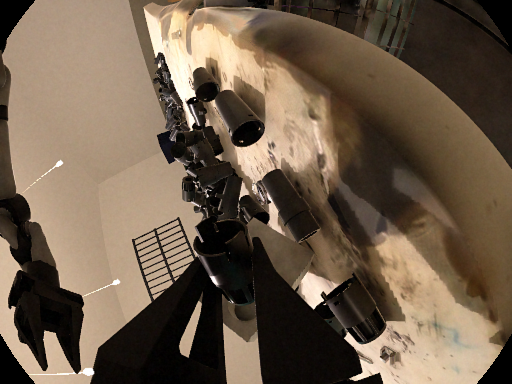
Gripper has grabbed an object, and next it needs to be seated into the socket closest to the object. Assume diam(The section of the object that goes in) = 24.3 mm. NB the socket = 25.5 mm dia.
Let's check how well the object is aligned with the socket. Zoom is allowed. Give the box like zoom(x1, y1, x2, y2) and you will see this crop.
zoom(160, 190, 320, 350)
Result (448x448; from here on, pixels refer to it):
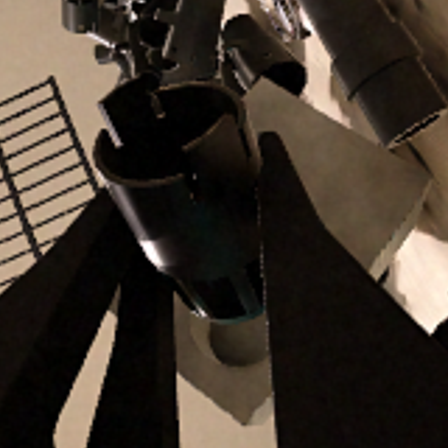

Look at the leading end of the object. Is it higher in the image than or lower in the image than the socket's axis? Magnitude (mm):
1.0 mm higher

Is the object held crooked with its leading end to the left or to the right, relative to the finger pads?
right

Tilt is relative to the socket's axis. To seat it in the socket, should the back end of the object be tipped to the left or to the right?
right

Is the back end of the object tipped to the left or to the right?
left

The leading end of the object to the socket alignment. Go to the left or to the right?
left

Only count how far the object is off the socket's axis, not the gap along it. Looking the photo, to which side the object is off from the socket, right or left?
Right

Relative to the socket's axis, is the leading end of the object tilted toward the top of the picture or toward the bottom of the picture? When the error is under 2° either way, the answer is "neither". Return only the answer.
down
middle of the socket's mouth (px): (237, 320)
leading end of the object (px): (235, 279)
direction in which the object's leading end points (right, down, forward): [0.23, 0.87, 0.43]
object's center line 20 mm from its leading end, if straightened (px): (216, 249)
